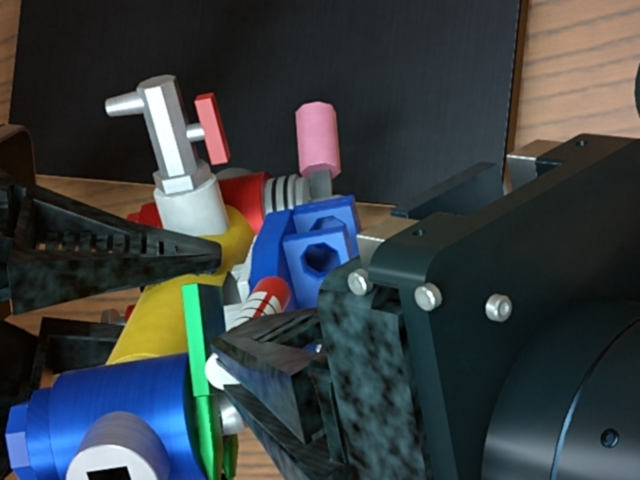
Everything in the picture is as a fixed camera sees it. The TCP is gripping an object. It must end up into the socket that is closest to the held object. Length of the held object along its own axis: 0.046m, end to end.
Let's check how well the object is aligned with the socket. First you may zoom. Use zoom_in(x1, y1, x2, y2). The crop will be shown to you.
zoom_in(200, 160, 380, 340)
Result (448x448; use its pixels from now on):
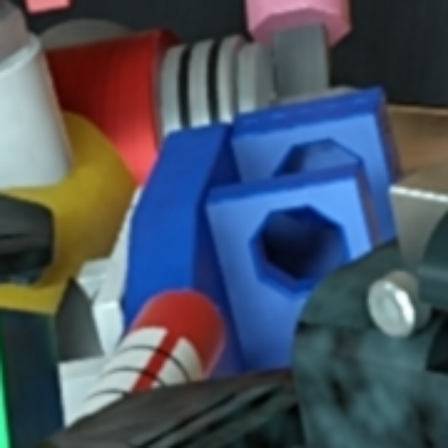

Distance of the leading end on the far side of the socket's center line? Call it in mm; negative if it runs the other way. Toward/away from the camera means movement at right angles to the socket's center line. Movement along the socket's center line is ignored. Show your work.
Leading end at (188, 319), socket at (300, 252)
Gap along the axis ≈ 31.6 mm
Pushed straight in, it lands at (231, 203)
Its miss has a component of 24.7 px towards the camera
Scale that way ≈ 8.41 px/mm
Offset = 24.7 / 8.41 = 2.9 mm
=> -2.9

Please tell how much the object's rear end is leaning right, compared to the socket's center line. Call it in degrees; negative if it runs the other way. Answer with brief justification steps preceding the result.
Leading end at (188, 319)
10 mm back along its center line: (163, 361)
If it were straight, that would be at (174, 360)
The difference has a component of 10.0 px left
At about 10.14 px/mm, that's 10.0 / 10.14 = 1.0 mm
Its rear end leans asin(1.0 / 10) = 6° that way, so its leading end points right
=> -6

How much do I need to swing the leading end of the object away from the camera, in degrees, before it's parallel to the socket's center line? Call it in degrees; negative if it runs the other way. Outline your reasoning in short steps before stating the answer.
If it were straight, the object would be seen about 25° from end-on
It's seen about 29° from end-on
Its rear end leans 29 - 25 = 4° away from the camera, so its leading end points towards the camera
=> 4

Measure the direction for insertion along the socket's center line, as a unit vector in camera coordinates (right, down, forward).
[0.12, -0.37, 0.92]

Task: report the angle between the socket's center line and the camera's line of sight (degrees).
24

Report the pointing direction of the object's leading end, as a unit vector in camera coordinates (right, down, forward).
[0.23, -0.38, 0.90]
